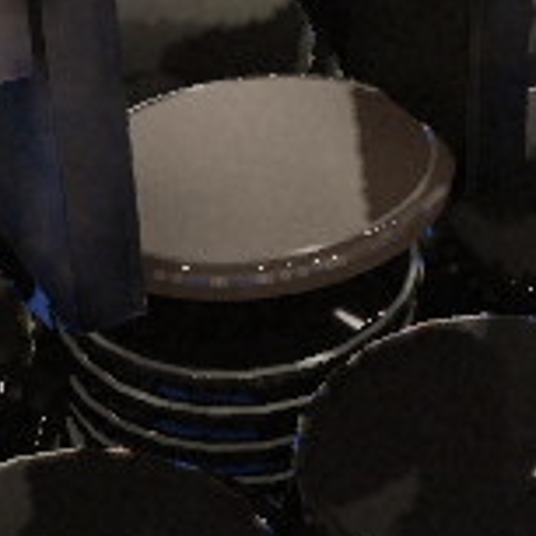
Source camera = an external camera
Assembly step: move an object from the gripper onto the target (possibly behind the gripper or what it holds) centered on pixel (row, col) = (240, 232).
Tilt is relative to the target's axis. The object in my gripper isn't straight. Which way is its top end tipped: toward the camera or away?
Away from the camera.
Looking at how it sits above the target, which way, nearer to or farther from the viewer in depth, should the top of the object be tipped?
Toward the viewer
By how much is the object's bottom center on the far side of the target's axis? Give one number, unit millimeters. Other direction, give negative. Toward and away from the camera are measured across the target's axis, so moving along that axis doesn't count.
-5.2
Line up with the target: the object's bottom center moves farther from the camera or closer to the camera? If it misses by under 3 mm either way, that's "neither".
farther
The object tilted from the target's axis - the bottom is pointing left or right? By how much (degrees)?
4° right
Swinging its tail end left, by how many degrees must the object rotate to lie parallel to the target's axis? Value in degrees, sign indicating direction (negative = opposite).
-4
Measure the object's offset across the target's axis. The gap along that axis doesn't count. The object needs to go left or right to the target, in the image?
Left
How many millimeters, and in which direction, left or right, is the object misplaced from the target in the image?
2.2 mm, right
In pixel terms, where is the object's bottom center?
x=254, y=194
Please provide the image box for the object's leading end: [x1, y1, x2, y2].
[58, 99, 452, 302]
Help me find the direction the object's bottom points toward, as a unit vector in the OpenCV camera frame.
[0.14, 0.82, 0.56]
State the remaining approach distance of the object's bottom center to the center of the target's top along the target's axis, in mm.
9.8 mm
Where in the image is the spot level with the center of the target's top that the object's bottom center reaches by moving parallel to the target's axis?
x=256, y=274
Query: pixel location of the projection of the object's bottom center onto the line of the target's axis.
x=229, y=160
